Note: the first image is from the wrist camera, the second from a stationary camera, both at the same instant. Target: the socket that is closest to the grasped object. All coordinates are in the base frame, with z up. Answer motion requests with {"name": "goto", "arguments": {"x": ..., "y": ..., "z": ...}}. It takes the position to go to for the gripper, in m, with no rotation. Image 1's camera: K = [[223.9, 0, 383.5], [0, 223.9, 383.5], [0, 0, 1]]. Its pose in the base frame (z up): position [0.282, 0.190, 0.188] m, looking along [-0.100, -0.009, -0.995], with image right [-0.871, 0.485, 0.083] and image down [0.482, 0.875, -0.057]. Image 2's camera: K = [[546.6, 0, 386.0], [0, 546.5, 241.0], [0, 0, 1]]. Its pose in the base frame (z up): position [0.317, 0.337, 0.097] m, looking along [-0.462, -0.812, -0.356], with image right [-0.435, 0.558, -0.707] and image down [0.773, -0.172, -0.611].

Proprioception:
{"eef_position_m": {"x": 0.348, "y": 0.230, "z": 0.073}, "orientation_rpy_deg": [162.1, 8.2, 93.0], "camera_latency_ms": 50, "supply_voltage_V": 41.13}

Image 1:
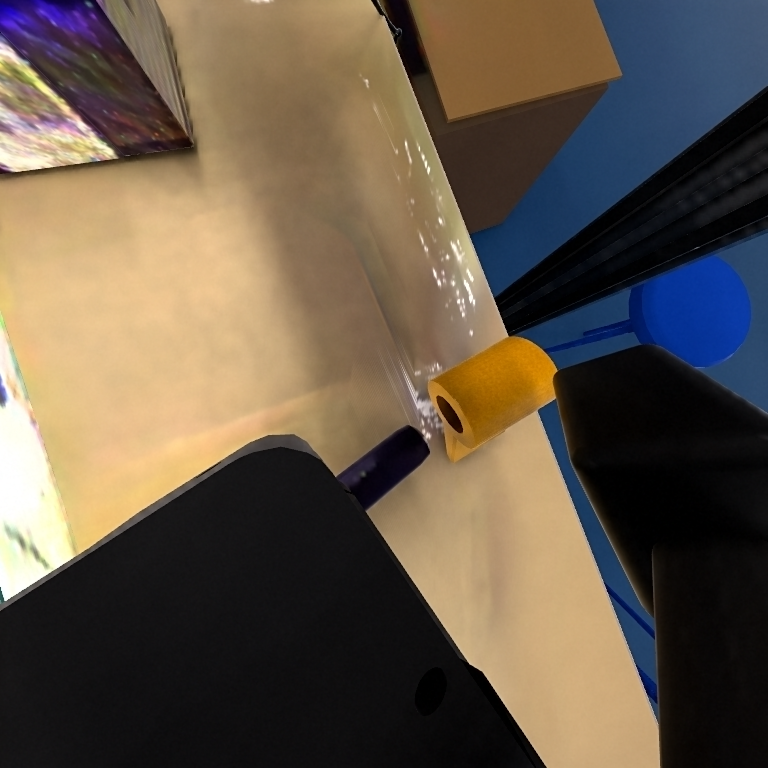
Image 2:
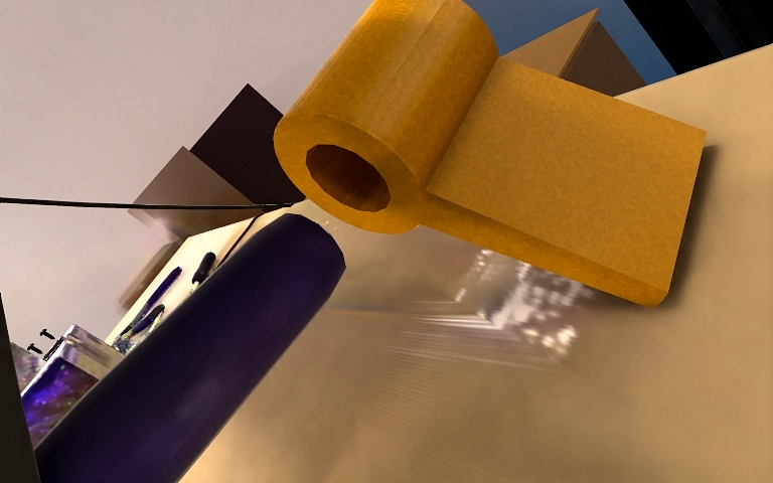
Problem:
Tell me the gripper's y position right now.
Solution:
0.230
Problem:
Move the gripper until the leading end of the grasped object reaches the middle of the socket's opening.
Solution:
{"name": "goto", "arguments": {"x": 0.328, "y": 0.227, "z": 0.074}}
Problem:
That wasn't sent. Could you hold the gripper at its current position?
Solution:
{"name": "goto", "arguments": {"x": 0.348, "y": 0.230, "z": 0.073}}
